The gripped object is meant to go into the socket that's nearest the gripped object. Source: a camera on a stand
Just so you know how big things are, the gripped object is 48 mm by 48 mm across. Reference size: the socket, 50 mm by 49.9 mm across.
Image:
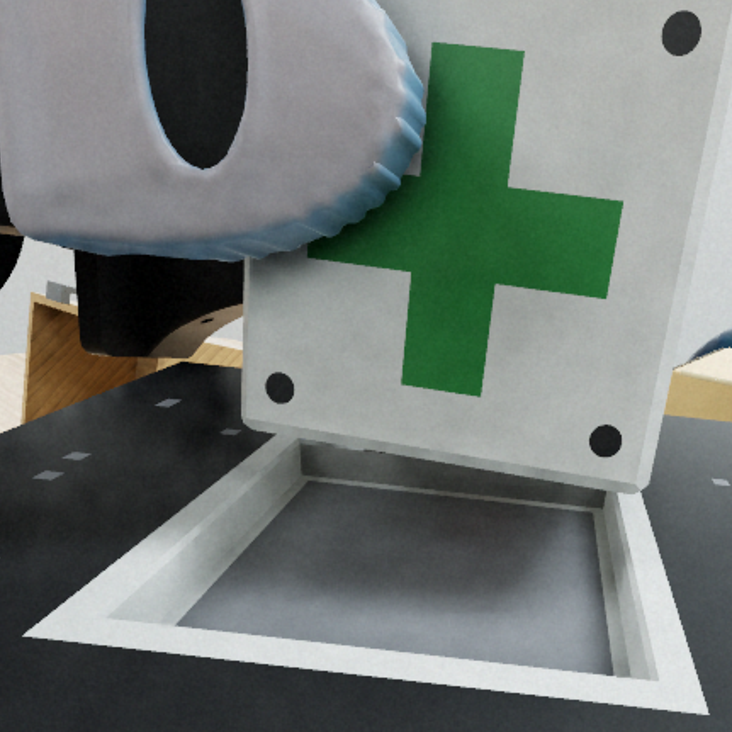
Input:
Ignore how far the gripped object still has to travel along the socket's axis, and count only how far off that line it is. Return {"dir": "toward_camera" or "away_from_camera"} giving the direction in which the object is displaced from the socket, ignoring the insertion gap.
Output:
{"dir": "away_from_camera"}
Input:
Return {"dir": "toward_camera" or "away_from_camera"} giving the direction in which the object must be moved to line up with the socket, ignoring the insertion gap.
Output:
{"dir": "toward_camera"}
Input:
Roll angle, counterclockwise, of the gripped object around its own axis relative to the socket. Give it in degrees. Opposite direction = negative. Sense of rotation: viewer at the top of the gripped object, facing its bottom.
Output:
-7
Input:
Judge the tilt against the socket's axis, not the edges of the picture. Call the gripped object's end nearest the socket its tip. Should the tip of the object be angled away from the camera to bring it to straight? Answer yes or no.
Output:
yes
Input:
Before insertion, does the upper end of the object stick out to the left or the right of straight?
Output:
right
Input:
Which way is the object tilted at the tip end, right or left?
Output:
Left
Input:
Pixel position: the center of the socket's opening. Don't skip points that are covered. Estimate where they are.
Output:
x=425, y=525
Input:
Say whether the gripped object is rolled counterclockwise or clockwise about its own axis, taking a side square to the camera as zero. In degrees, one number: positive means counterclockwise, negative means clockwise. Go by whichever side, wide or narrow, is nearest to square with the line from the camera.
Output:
-11
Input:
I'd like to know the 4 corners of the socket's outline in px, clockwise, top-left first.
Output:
x=99, y=614, x=298, y=439, x=610, y=474, x=654, y=678
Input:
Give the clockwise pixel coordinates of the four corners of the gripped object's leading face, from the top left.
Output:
x=233, y=429, x=378, y=404, x=633, y=446, x=646, y=499
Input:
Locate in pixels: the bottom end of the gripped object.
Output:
x=476, y=439
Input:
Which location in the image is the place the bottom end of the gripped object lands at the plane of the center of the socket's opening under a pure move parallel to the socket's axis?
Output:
x=474, y=471
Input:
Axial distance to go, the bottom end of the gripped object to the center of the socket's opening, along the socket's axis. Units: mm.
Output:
5.0 mm
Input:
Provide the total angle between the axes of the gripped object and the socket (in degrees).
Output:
11
